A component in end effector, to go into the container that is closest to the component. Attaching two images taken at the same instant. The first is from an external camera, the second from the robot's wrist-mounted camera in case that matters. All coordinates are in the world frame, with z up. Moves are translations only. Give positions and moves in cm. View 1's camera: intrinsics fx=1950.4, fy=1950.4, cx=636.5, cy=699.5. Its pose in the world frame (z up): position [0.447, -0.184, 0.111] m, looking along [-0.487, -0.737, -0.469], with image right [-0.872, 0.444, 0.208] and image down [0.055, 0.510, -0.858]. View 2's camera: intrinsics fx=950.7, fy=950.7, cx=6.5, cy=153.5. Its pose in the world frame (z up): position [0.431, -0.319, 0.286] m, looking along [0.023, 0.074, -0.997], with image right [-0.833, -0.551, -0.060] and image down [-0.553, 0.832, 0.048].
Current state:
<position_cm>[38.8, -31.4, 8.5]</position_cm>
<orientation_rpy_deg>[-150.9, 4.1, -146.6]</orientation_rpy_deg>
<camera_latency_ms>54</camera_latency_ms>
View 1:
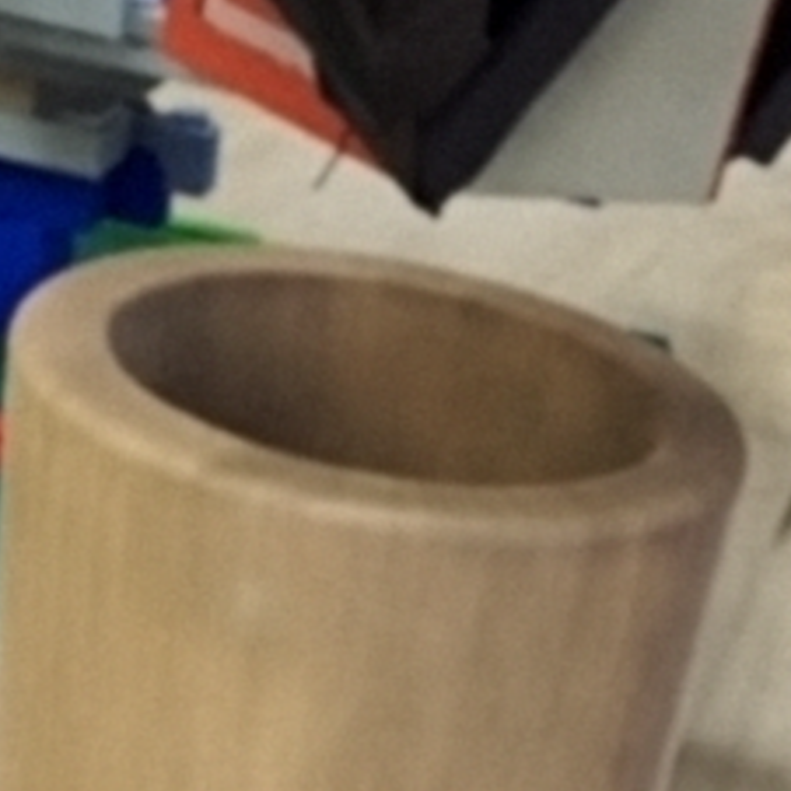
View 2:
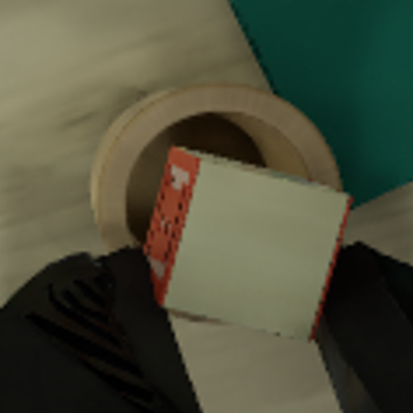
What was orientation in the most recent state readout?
[-150.9, 4.1, -146.6]
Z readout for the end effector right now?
8.5 cm
